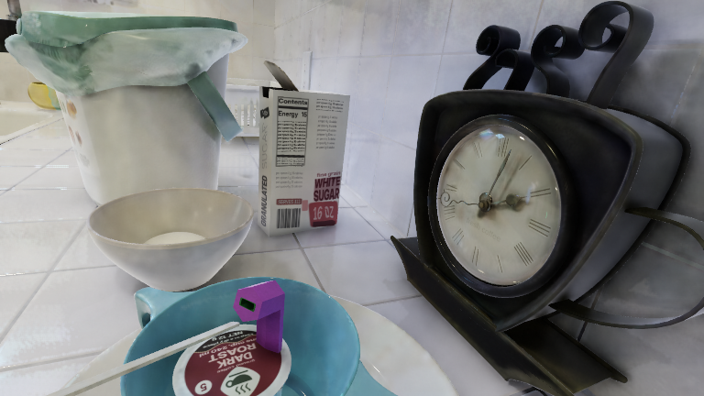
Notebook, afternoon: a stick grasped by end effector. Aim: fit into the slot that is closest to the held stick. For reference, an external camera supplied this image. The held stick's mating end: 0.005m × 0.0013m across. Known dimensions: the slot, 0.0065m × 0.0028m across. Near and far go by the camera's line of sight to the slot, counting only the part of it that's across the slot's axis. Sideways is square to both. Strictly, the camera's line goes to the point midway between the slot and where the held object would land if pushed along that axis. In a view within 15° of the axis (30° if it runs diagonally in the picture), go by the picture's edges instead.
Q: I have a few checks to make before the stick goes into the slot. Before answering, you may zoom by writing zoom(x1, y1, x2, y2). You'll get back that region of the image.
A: zoom(160, 280, 260, 380)
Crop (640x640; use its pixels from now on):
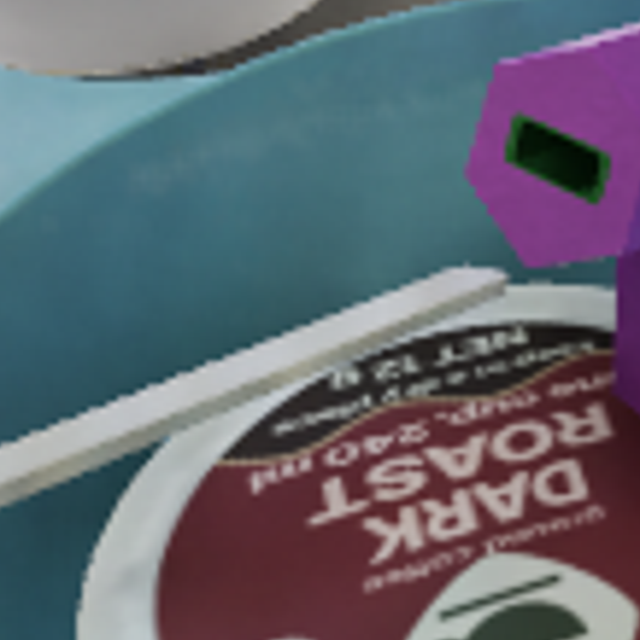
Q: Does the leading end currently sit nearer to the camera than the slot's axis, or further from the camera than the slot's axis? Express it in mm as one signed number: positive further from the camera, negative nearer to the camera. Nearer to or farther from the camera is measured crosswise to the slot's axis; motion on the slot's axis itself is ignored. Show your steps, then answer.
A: Leading end at [484, 279], slot at [557, 158]
Gap along the axis ≈ 0.5 mm
Pushed straight in, it lands at [490, 276]
Its miss has a component of 98.0 px further from the camera
Scale that way ≈ 12.81 px/mm
Offset = 98.0 / 12.81 = 7.7 mm
So: 7.7
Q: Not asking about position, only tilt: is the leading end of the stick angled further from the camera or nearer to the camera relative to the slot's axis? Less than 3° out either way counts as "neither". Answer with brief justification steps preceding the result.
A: If it were straight, the stick would be seen about 42° from end-on
It's seen about 47° from end-on
Its tail end leans 47 - 42 = 5° further from the camera, so its leading end points nearer to the camera
So: nearer
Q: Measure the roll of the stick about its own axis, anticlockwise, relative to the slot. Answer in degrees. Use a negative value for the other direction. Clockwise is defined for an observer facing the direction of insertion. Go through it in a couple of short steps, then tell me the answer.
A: Across its leading end, its midline runs from [484, 269] to [485, 288]
Matched to the slot, that would run from [487, 270] to [482, 288]
So it's rolled about 19° anticlockwise
So: 19
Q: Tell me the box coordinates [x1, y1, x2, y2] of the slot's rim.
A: [511, 118, 603, 198]
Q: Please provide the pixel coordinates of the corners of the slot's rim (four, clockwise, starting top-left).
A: [523, 118], [603, 156], [591, 198], [511, 159]
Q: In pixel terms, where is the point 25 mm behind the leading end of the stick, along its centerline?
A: [135, 419]
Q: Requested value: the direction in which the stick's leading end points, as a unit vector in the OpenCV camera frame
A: [0.43, 0.04, 0.90]
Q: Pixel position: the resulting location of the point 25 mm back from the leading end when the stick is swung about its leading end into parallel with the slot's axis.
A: [162, 414]
